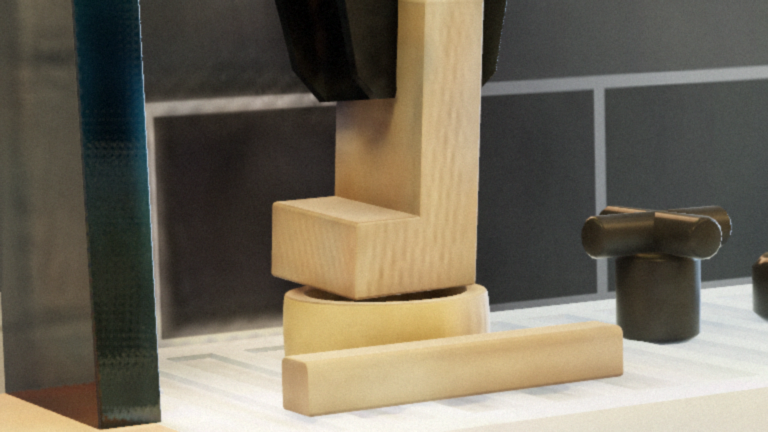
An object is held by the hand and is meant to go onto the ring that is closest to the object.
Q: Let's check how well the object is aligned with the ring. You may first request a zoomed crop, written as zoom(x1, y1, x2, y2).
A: zoom(210, 0, 590, 380)
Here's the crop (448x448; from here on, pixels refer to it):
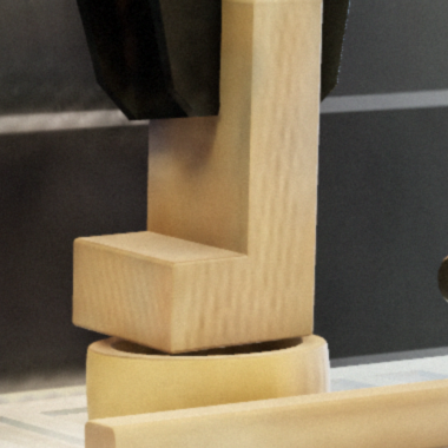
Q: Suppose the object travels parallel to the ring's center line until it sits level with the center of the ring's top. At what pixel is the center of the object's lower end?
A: (192, 343)
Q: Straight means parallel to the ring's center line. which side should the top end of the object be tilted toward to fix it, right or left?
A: left
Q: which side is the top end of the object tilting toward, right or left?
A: right
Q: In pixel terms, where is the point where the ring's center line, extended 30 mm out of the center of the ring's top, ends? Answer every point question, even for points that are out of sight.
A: (202, 164)
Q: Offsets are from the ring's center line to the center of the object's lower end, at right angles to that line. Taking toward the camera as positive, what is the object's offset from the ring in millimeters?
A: -3 mm
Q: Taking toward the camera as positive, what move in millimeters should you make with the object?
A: 3 mm
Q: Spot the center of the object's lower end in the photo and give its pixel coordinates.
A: (192, 330)
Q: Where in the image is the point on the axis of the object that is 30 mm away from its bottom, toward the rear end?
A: (195, 152)
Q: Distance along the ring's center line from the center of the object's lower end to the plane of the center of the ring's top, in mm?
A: 2 mm
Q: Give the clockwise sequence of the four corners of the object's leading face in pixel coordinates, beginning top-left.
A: (71, 325), (211, 308), (314, 336), (170, 355)
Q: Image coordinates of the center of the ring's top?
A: (207, 345)
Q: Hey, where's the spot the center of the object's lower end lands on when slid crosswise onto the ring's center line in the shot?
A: (206, 332)
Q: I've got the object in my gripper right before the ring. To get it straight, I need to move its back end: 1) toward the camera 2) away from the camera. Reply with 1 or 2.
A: 2
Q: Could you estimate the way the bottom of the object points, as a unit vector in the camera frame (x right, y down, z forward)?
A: [-0.02, 0.99, 0.17]
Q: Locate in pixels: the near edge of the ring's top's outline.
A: (208, 361)
